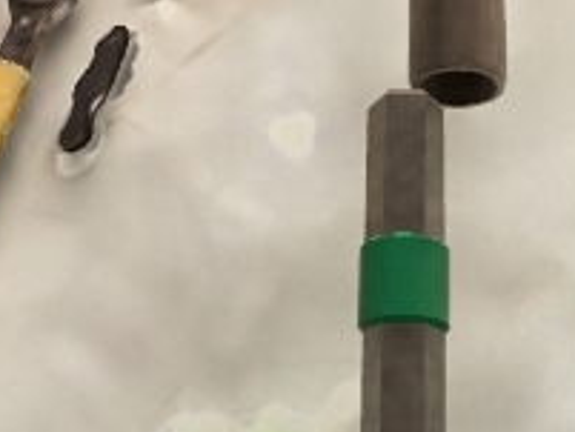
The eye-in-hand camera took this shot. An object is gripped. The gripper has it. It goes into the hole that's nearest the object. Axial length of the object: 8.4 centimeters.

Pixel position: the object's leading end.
x=406, y=103

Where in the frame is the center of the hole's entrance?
x=458, y=88

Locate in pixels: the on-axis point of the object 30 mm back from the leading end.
x=403, y=345

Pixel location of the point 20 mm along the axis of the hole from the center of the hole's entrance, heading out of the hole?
x=460, y=242

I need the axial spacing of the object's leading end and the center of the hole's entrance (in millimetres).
3 mm

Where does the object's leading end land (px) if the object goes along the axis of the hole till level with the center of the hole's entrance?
x=406, y=81

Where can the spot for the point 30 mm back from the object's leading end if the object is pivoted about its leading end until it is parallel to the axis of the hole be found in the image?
x=404, y=348
